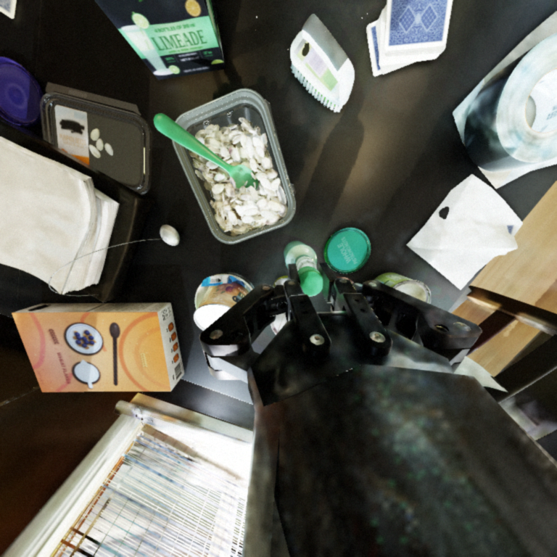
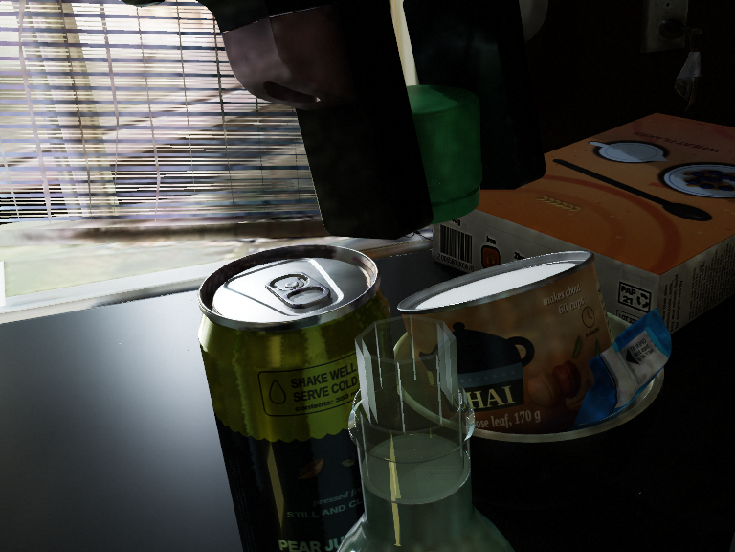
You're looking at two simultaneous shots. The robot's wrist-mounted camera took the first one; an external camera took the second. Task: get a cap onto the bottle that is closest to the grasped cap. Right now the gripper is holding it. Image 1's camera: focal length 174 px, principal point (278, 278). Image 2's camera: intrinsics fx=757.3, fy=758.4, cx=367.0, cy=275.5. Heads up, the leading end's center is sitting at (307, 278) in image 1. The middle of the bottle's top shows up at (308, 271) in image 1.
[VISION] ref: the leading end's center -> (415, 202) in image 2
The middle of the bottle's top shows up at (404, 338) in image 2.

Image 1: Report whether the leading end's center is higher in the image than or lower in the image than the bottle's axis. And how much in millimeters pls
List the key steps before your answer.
Leading end at (307, 278), bottle at (308, 271)
Gap along the axis ≈ 26.9 mm
Pushed straight on, it lands at (303, 271)
Its miss has a component of 0.7 px down in the image
Scale that way ≈ 0.85 px/mm
Offset = 0.7 / 0.85 = 0.8 mm
So: 0.8 mm lower
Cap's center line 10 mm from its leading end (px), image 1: (308, 280)
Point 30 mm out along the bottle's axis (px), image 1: (313, 278)
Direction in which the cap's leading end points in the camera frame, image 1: [0.00, -0.25, 0.97]
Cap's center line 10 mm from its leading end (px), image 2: (412, 151)
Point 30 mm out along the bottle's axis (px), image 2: (393, 195)
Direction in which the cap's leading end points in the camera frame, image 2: [0.08, 0.90, 0.43]
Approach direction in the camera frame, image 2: [0.09, 0.91, 0.42]
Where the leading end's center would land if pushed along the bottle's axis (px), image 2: (423, 326)
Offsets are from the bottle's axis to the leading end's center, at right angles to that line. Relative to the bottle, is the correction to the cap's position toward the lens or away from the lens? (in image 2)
Toward the lens
